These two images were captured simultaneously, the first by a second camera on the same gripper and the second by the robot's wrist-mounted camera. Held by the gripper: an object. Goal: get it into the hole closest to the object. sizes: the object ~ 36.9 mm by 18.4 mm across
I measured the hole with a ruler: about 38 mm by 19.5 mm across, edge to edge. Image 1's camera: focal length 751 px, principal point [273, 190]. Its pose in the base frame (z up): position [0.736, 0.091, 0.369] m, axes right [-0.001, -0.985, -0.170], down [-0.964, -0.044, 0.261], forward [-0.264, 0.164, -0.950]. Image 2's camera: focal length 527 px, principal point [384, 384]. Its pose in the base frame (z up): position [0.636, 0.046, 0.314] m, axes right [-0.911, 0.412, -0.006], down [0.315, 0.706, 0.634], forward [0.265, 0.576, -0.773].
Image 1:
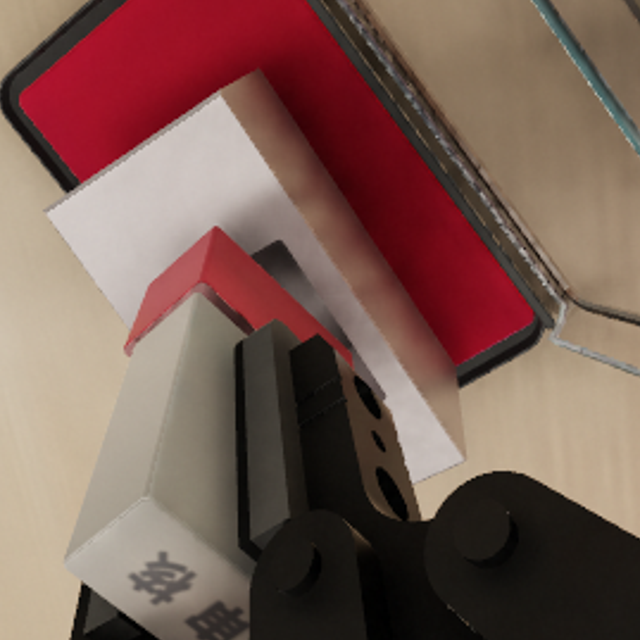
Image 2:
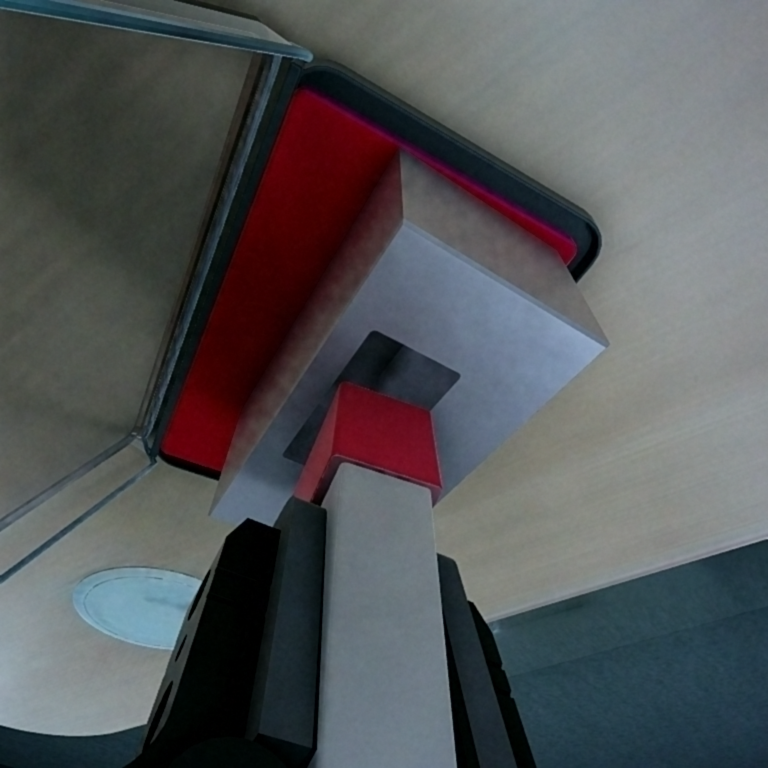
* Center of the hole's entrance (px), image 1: [293, 342]
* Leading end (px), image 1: [251, 321]
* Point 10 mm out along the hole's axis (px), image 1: [285, 367]
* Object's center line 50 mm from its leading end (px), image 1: [229, 523]
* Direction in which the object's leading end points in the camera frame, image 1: [0.03, -0.34, 0.94]
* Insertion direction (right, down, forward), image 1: [0.17, -0.26, 0.95]
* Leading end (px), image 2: [352, 467]
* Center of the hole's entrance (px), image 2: [365, 418]
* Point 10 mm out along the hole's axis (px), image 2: [364, 455]
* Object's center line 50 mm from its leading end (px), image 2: [335, 731]
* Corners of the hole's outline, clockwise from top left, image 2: [372, 328], [463, 375], [360, 487], [280, 456]
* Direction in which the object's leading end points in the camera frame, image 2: [-0.01, -0.50, 0.87]
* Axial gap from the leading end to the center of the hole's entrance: 4.9 mm
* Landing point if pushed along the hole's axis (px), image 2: [354, 450]
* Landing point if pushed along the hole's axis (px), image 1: [256, 310]
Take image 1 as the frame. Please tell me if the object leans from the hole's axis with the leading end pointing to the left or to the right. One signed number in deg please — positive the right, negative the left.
-9
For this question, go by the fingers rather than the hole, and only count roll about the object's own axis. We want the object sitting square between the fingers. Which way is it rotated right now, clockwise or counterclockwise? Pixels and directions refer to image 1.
Right now it's rotated counterclockwise, by 7°.
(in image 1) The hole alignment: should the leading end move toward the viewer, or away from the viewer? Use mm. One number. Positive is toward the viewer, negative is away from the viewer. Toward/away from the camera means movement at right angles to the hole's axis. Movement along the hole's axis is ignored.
-3.4
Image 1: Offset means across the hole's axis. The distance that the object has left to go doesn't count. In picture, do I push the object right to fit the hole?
Yes
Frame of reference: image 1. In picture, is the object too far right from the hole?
No
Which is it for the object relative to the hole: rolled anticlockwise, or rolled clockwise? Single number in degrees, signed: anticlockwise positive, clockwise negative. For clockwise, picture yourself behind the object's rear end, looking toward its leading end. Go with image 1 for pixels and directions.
9
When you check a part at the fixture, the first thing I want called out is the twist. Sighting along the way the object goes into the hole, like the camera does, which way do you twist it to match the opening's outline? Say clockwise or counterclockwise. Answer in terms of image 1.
clockwise
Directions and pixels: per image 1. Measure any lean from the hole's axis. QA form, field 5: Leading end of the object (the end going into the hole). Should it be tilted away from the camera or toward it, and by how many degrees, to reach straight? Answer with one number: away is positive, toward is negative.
2°
